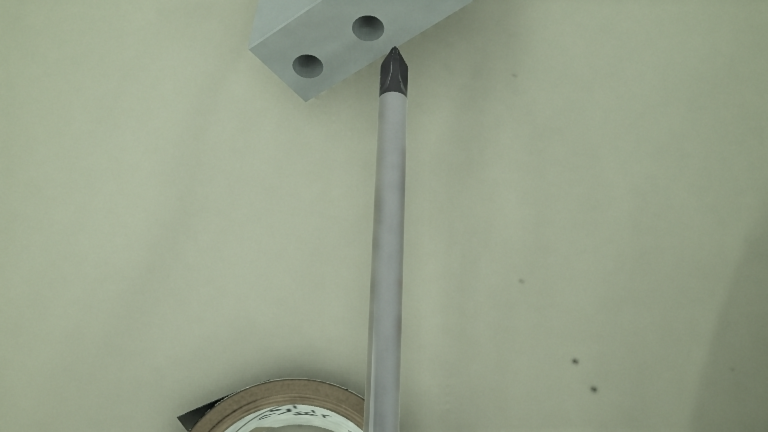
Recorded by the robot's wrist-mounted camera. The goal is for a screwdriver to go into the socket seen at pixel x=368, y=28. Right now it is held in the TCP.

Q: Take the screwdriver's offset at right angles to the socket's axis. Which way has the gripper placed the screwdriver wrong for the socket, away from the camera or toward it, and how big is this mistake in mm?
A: Toward the camera, 2.8 mm.
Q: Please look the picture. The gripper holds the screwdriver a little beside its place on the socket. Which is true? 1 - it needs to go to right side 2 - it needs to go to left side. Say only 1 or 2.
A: 2
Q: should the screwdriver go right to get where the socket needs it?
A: no
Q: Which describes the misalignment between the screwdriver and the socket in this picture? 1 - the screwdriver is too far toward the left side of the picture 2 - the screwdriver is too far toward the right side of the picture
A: 2
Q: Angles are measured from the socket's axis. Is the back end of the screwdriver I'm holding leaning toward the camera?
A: No.
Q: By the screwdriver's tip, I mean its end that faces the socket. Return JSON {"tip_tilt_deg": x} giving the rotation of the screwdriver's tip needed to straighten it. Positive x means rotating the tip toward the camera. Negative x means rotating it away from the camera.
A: {"tip_tilt_deg": -11}
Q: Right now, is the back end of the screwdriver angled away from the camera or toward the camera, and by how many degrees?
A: Away from the camera, 11 degrees
